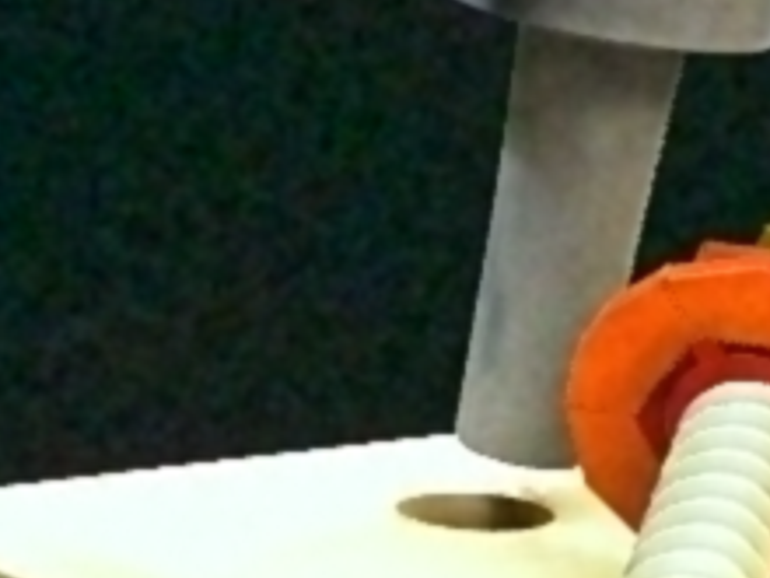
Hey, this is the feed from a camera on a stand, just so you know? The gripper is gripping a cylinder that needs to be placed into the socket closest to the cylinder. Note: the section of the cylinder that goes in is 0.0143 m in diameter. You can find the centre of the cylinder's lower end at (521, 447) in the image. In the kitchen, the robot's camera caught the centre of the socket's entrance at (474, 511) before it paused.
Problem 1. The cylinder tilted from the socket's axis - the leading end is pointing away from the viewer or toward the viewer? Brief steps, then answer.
If it were straight, the cylinder would be seen about 78° from end-on
It's seen about 73° from end-on
Its top leans 78 - 73 = 5° toward the viewer, so its leading end points away from the viewer
Final answer: away
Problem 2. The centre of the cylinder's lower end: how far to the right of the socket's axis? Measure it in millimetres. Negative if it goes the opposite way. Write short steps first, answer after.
Leading end at (521, 447), socket at (474, 511)
Gap along the axis ≈ 6.1 mm
Pushed straight in, it lands at (518, 505)
Its miss has a component of 42.7 px to the right
Scale that way ≈ 9.83 px/mm
Offset = 42.7 / 9.83 = 4.3 mm
Final answer: 4.3
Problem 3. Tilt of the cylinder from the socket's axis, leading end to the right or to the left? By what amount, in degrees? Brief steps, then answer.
Leading end at (521, 447)
30 mm back along its center line: (577, 165)
If it were straight, that would be at (541, 157)
The difference has a component of 36.2 px to the right
At about 10.08 px/mm, that's 36.2 / 10.08 = 3.6 mm
Its top leans asin(3.6 / 30) = 7° that way, so its leading end points to the left
Final answer: left, 7 degrees
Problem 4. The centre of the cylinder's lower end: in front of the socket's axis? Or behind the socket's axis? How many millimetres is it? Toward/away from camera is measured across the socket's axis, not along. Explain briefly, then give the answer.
Leading end at (521, 447), socket at (474, 511)
Gap along the axis ≈ 6.1 mm
Pushed straight in, it lands at (518, 505)
Its miss has a component of 8.7 px away from the viewer
Scale that way ≈ 2.27 px/mm
Offset = 8.7 / 2.27 = 3.8 mm
Final answer: behind, 3.8 mm
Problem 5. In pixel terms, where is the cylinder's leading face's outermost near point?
(520, 468)
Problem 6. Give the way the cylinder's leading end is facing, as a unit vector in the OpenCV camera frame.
[-0.14, 0.95, 0.29]
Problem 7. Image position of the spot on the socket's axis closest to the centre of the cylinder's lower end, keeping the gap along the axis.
(478, 453)
